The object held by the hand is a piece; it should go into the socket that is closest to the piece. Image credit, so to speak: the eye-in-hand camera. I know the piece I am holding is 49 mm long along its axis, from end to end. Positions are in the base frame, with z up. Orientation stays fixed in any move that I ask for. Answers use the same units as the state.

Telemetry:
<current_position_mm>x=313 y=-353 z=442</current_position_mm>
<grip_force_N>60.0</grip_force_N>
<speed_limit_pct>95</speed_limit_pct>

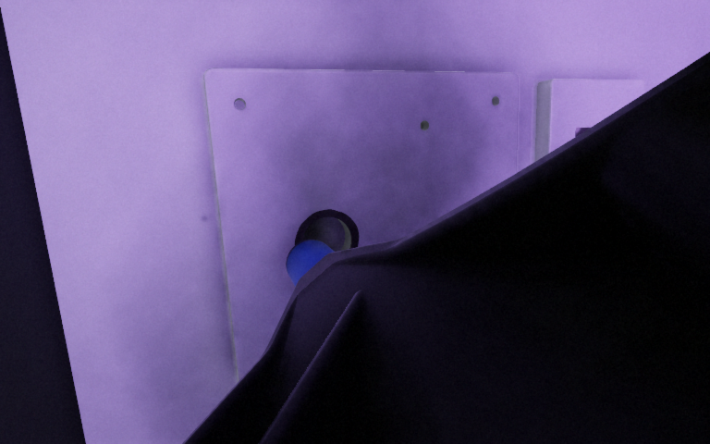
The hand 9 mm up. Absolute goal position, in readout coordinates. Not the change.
x=313 y=-353 z=451
